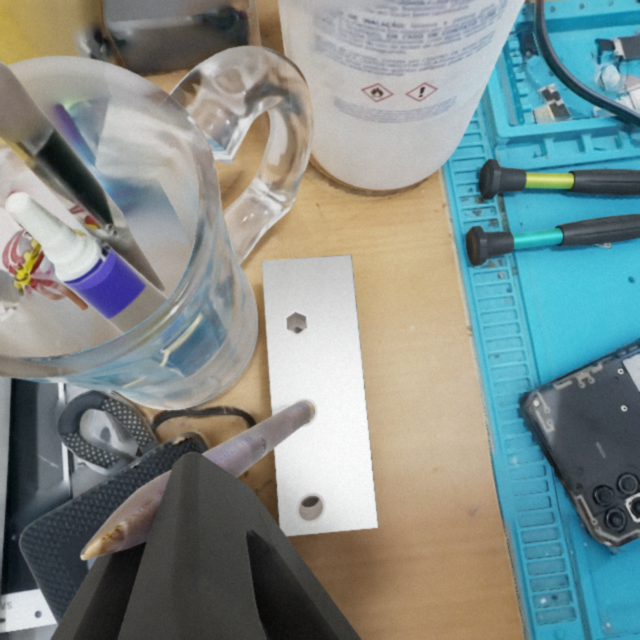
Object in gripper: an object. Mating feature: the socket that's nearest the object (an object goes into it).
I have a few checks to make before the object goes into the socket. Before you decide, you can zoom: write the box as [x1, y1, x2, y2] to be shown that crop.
[250, 370, 350, 470]
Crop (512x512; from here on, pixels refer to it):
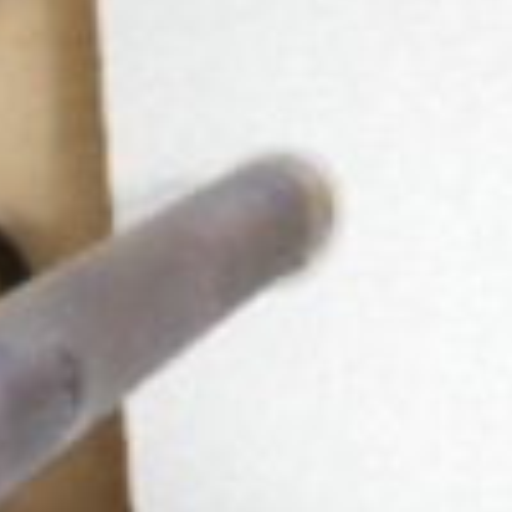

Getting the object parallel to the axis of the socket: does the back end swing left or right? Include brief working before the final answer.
Leading end at [277, 211]
50 mm back along its center line: [79, 343]
If it were straight, that would be at [281, 188]
The difference has a component of 201.1 px left
At about 21.48 px/mm, that's 201.1 / 21.48 = 9.4 mm
Its back end leans asin(9.4 / 50) = 11° that way, so its leading end points right
=> Right

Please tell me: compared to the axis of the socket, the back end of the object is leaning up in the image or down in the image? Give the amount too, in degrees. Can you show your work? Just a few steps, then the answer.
Leading end at [277, 211]
50 mm back along its center line: [79, 343]
If it were straight, that would be at [281, 188]
The difference has a component of 154.7 px down in the image
At about 21.82 px/mm, that's 154.7 / 21.82 = 7.1 mm
Its back end leans asin(7.1 / 50) = 8° that way, so its leading end points up in the image
=> Down, 8°
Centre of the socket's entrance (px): [274, 219]
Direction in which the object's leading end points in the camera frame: [0.16, 0.04, 0.99]
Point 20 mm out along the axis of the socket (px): [275, 213]
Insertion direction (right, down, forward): [-0.03, 0.19, 0.98]
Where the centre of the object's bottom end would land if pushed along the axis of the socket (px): [276, 217]
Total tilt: 14°
